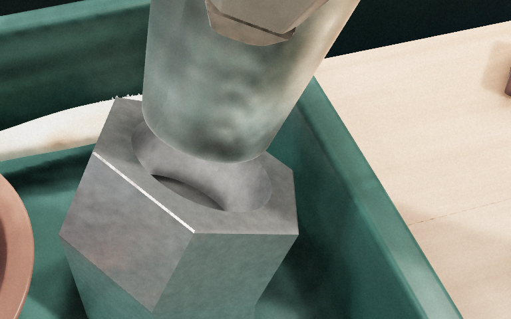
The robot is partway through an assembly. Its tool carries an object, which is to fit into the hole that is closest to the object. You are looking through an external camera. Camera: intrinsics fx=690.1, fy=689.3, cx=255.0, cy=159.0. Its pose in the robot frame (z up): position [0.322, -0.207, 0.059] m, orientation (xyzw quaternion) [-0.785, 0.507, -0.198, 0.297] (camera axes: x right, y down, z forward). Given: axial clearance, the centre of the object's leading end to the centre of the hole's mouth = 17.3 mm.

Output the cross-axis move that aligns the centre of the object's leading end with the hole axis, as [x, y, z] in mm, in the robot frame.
[2.7, -5.2, -3.0]
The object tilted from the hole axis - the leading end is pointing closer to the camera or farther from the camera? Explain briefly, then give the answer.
If it were straight, the object would be seen about 64° from end-on
It's seen about 59° from end-on
Its rear end leans 64 - 59 = 5° closer to the camera, so its leading end points farther from the camera
So: Farther
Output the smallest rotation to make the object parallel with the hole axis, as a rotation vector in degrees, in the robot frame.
[5, 7, -1]
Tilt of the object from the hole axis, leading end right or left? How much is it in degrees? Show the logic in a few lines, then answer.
Leading end at (205, 125)
30 mm back along its center line: (226, 63)
If it were straight, that would be at (236, 64)
The difference has a component of 8.5 px left
At about 2.54 px/mm, that's 8.5 / 2.54 = 3.3 mm
Its rear end leans asin(3.3 / 30) = 6° that way, so its leading end points right
So: Right, 6 deg
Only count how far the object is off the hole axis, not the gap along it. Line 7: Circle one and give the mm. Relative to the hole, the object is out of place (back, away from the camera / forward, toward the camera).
Forward, toward the camera, 2.3 mm
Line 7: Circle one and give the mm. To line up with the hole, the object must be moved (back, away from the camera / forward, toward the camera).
Back, away from the camera, 2.3 mm
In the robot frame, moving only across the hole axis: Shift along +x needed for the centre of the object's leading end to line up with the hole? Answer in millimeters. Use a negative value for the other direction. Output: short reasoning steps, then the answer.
Move right ≈ 6.2 mm, along [0.11, -0.93, -0.35]
Move farther from the camera ≈ 2.3 mm, along [0.89, 0.24, -0.38]
x: 6.2 × 0.11 + 2.3 × 0.89 = 2.7 mm
So: 2.7
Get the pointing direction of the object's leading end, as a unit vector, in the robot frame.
[-0.33, 0.19, -0.92]
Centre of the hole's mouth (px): (203, 161)
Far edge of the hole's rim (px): (218, 131)
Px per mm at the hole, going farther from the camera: 1.1
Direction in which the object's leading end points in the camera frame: [-0.31, 0.78, 0.53]
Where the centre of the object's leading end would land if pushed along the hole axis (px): (189, 157)
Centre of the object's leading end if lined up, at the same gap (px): (220, 129)
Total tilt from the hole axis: 8 deg
